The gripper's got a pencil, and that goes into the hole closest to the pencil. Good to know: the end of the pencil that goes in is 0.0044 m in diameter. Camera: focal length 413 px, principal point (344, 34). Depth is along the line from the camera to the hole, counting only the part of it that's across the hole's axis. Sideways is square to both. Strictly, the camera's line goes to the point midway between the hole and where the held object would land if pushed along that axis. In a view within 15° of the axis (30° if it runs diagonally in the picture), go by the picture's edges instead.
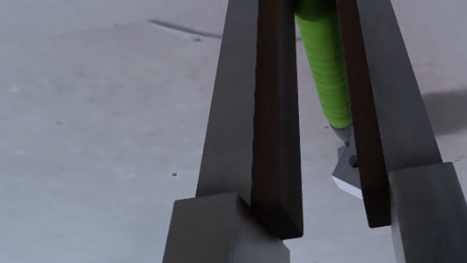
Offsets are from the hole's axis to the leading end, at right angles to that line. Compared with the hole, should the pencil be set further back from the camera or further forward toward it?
Further back

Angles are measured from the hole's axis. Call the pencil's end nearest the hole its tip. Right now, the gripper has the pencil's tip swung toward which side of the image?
Left

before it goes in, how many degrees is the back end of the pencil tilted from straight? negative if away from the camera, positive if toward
-4°

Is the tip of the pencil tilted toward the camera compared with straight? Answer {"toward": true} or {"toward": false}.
{"toward": true}
